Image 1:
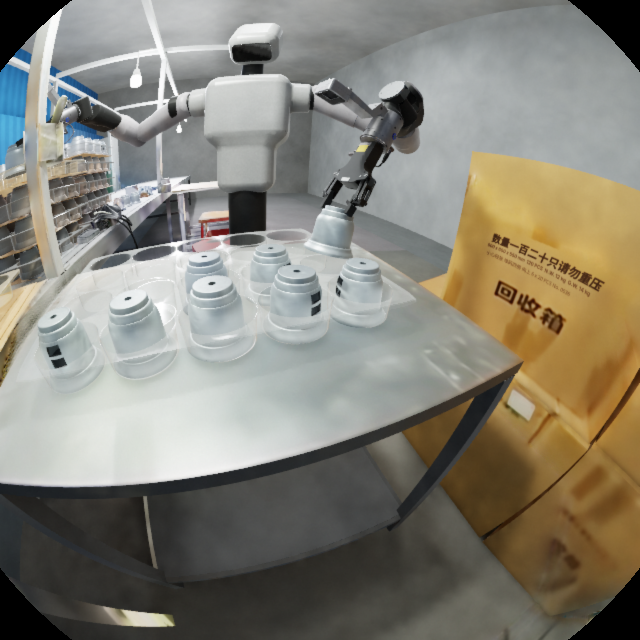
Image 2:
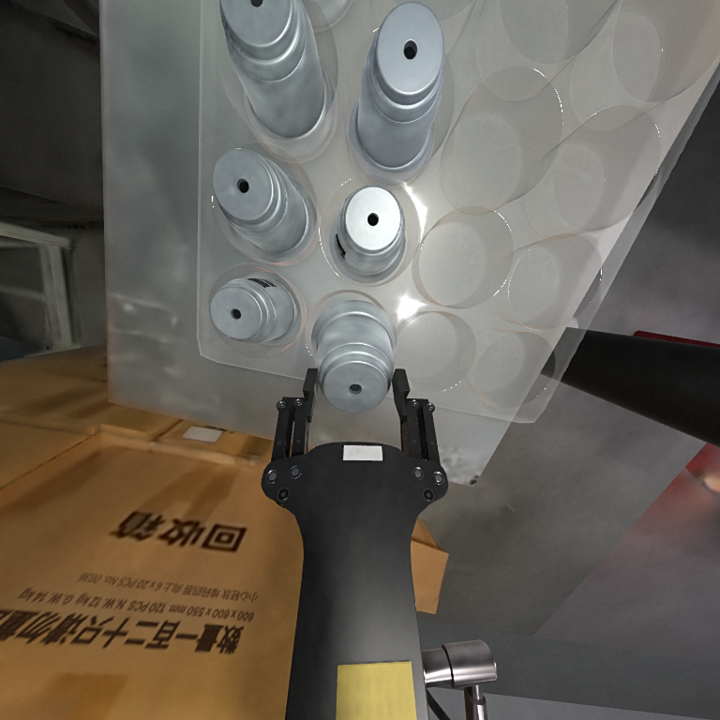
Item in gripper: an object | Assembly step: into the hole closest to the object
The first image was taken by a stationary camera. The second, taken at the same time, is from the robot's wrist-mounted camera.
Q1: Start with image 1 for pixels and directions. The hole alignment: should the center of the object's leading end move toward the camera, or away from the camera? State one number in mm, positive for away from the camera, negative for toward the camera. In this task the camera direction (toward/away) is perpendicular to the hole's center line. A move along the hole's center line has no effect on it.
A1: -8

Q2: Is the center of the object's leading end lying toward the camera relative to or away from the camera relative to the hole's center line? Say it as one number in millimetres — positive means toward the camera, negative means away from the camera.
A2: -8

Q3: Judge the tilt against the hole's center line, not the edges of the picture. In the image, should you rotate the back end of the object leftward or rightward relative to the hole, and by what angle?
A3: Leftward, 9°

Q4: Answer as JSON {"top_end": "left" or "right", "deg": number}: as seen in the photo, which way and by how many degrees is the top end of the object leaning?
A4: {"top_end": "right", "deg": 9}

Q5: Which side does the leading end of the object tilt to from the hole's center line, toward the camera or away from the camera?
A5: toward

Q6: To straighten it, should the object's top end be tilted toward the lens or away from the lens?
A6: Toward the lens, 9 degrees.
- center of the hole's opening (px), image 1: [328, 263]
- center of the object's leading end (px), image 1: [328, 252]
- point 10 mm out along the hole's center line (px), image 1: [328, 258]
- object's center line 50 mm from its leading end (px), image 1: [334, 225]
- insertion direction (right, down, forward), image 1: [-0.06, 0.85, 0.52]
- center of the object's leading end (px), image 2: [354, 342]
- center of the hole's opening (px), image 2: [348, 335]
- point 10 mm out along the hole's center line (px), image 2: [348, 336]
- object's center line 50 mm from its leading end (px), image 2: [355, 366]
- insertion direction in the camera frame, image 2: [-0.02, -0.29, 0.96]
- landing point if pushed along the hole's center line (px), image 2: [354, 339]
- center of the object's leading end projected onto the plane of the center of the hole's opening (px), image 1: [327, 261]

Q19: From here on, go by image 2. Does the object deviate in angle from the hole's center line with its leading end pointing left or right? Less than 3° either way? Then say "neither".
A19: neither

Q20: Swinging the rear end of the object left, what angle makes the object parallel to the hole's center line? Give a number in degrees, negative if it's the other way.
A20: 0

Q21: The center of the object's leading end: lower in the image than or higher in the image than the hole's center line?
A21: lower

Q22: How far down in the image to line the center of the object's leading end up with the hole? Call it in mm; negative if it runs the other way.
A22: -5

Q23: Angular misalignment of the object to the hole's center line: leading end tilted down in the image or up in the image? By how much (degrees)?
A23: up, 13°

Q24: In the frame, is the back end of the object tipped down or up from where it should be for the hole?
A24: down
